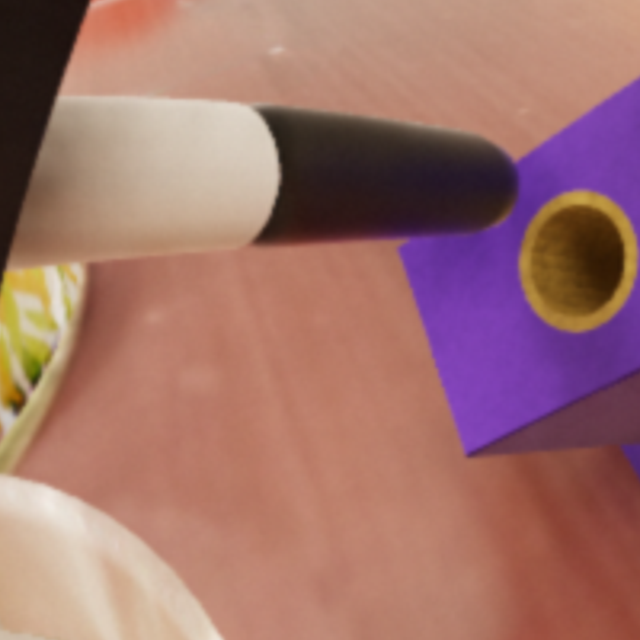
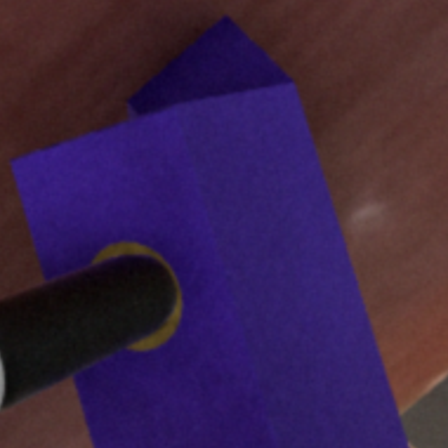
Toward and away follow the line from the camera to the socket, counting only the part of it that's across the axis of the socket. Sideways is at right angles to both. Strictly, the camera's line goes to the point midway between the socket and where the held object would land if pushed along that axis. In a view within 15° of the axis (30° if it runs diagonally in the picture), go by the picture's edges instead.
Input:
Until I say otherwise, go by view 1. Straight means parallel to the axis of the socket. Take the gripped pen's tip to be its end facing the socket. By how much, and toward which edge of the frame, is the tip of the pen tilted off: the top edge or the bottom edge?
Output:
6° toward the top edge
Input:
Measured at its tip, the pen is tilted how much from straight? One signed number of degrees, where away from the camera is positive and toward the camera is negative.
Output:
+7°
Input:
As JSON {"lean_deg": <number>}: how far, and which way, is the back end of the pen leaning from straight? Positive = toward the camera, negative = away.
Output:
{"lean_deg": 7}
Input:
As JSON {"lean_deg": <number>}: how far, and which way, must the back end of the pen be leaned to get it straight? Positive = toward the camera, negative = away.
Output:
{"lean_deg": -7}
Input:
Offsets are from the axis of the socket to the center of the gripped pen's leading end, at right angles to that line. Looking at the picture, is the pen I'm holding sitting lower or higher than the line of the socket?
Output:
higher
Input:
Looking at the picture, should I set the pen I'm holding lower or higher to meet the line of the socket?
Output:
lower
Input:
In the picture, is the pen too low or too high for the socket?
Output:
It's too high in the picture.
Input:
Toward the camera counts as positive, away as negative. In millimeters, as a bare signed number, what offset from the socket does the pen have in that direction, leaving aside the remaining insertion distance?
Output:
-6
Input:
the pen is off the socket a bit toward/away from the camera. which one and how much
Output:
away, 6 mm
